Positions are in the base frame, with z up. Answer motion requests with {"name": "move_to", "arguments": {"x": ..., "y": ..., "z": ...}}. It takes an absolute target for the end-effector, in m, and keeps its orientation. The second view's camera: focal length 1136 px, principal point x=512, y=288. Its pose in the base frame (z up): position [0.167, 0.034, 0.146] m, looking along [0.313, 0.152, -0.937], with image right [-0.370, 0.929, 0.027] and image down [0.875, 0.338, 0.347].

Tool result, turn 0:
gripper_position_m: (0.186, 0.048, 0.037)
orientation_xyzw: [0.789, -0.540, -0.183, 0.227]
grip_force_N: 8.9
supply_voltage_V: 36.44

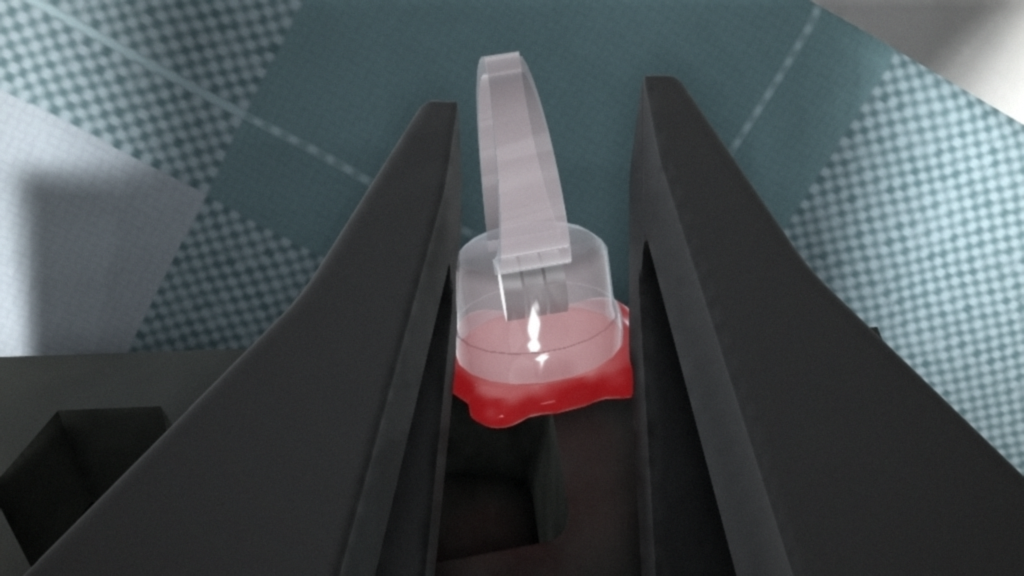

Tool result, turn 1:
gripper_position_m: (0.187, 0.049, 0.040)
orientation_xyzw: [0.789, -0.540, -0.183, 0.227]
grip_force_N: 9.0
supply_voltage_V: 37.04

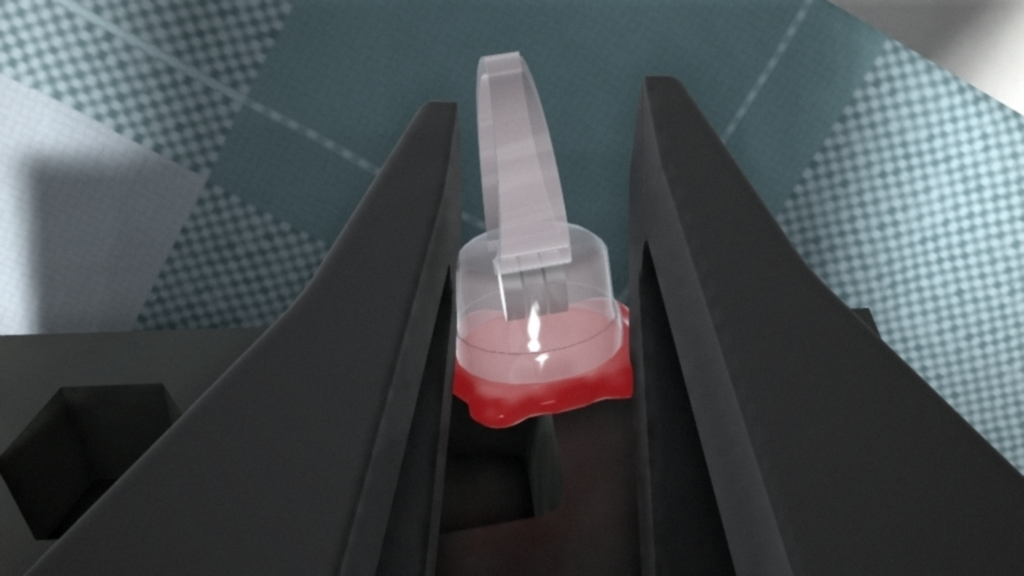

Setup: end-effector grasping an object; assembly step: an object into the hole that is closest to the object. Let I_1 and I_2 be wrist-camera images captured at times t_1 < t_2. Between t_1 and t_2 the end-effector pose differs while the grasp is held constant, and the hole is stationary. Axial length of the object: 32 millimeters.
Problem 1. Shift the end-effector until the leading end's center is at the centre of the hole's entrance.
{"name": "move_to", "arguments": {"x": 0.200, "y": 0.045, "z": 0.035}}
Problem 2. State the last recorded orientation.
[0.789, -0.540, -0.183, 0.227]
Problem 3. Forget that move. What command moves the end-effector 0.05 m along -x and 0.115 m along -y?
{"name": "move_to", "arguments": {"x": 0.137, "y": -0.066, "z": 0.040}}
